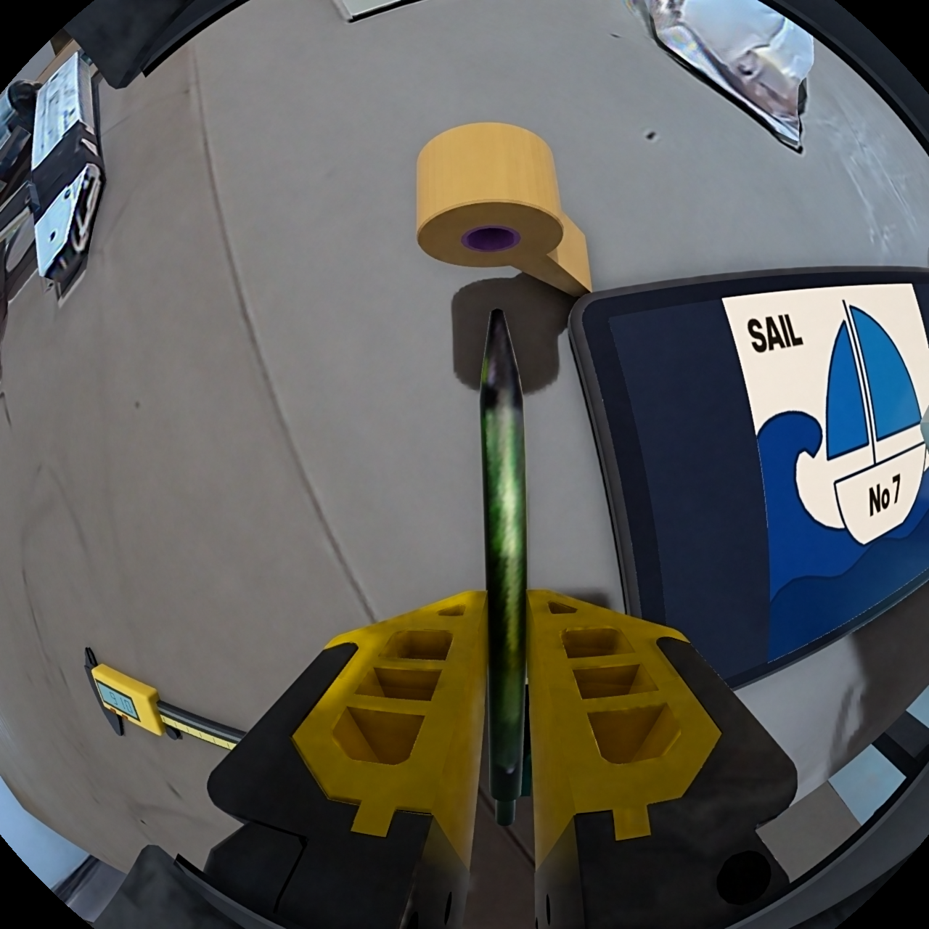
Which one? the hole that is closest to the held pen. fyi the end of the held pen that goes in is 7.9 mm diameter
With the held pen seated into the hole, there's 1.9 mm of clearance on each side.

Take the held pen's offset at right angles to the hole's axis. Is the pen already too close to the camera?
Yes
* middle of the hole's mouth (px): (490, 239)
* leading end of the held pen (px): (496, 307)
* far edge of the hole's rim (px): (491, 250)
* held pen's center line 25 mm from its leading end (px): (502, 419)
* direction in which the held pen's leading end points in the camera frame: [-0.04, -1.00, -0.06]
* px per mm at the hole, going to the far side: 1.8
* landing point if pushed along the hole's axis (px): (491, 233)
